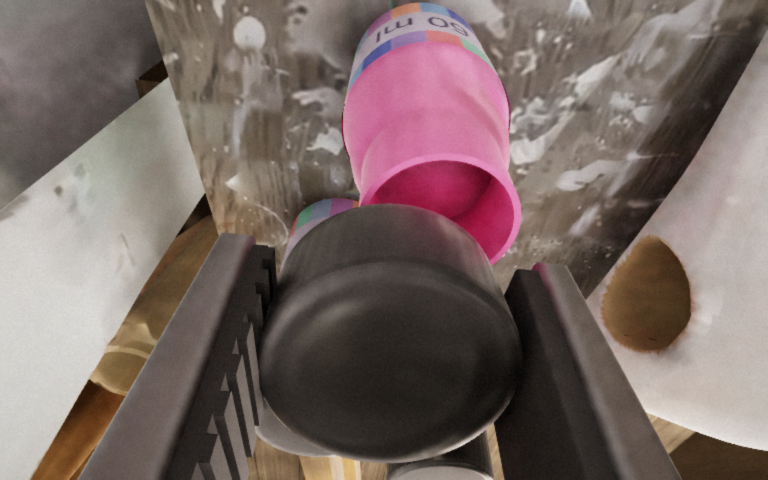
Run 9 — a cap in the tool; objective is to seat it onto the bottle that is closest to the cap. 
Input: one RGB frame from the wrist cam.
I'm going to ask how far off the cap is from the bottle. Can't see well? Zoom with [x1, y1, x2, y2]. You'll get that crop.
[160, 100, 540, 480]
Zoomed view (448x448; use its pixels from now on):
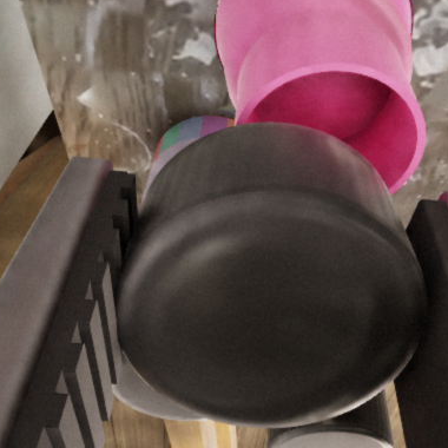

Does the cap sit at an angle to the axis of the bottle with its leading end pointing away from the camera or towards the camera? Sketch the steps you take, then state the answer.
If it were straight, the cap would be seen about 48° from end-on
It's seen about 36° from end-on
Its tail end leans 48 - 36 = 12° towards the camera, so its leading end points away from the camera
Answer: Away

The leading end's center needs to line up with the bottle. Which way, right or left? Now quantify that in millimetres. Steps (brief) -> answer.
Leading end at (267, 238), bottle at (328, 148)
Gap along the axis ≈ 10.6 mm
Pushed straight on, it lands at (268, 187)
Its miss has a component of 62.0 px left
Scale that way ≈ 6.62 px/mm
Offset = 62.0 / 6.62 = 9.4 mm
Answer: Right, 9.4 mm

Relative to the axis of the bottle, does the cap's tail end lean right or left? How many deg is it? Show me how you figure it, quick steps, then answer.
Leading end at (267, 238)
10 mm back along its center line: (269, 286)
If it were straight, that would be at (267, 297)
The difference has a component of 3.5 px right
At about 8.06 px/mm, that's 3.5 / 8.06 = 0.4 mm
Its tail end leans asin(0.4 / 10) = 2° that way, so its leading end points left
Answer: Right, 2 degrees

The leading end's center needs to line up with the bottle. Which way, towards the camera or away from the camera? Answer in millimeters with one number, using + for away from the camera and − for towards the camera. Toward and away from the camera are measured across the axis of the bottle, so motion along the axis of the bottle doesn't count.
-6.9
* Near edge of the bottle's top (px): (327, 61)
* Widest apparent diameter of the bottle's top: 195 px
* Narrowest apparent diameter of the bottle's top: 153 px
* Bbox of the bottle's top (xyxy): [231, 61, 426, 217]
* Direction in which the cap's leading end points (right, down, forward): [-0.01, -0.46, 0.89]
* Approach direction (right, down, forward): [0.01, -0.64, 0.77]
